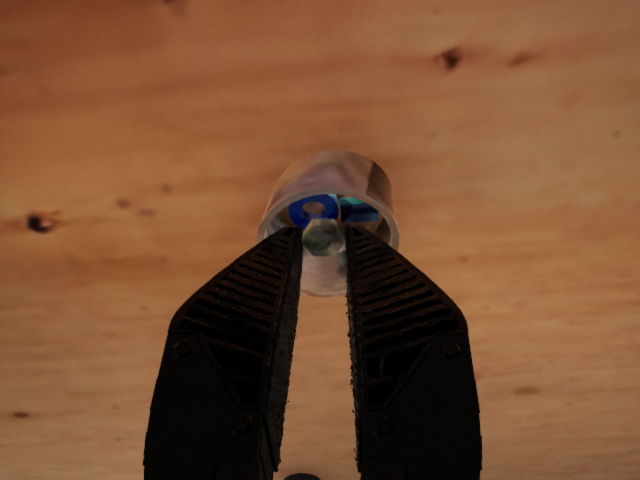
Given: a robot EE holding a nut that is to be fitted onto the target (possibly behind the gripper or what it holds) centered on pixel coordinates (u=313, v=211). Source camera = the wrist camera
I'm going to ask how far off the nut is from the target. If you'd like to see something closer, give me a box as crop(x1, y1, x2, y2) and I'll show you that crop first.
crop(260, 160, 380, 280)
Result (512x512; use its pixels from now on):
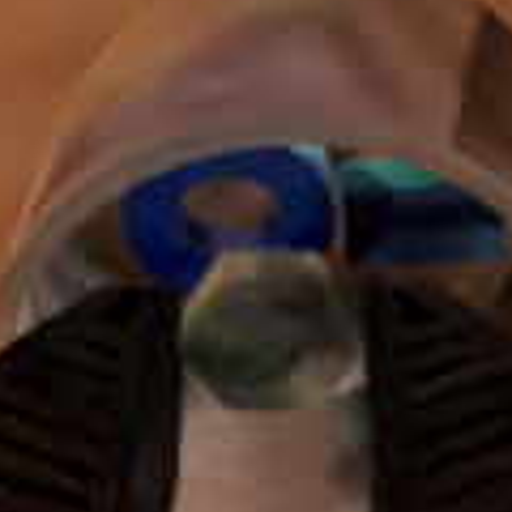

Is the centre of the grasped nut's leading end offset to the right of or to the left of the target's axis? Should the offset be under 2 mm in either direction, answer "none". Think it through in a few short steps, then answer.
Leading end at (271, 307), target at (229, 220)
Gap along the axis ≈ 7.0 mm
Pushed straight on, it lands at (272, 247)
Its miss has a component of 43.9 px to the right
Scale that way ≈ 13.47 px/mm
Offset = 43.9 / 13.47 = 3.3 mm
Final answer: right

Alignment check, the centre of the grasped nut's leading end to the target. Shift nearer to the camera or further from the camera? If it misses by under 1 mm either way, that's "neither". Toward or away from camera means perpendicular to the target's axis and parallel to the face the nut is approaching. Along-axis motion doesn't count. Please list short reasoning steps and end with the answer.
Leading end at (271, 307), target at (229, 220)
Gap along the axis ≈ 7.0 mm
Pushed straight on, it lands at (272, 247)
Its miss has a component of 25.9 px further from the camera
Scale that way ≈ 10.63 px/mm
Offset = 25.9 / 10.63 = 2.4 mm
Final answer: nearer

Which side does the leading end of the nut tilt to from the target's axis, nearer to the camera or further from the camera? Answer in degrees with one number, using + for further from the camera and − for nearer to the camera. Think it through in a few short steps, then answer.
If it were straight, the nut would be seen about 40° from end-on
It's seen about 44° from end-on
Its back end leans 44 - 40 = 4° further from the camera, so its leading end points nearer to the camera
Final answer: -4

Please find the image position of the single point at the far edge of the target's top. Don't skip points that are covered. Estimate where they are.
(228, 304)

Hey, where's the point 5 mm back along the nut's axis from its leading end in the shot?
(269, 356)

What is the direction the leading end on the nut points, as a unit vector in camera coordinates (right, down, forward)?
[0.03, -0.71, 0.70]

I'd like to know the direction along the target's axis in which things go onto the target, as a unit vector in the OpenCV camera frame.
[0.01, -0.65, 0.76]

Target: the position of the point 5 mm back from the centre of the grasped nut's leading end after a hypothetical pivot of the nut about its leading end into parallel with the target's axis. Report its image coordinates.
(271, 352)
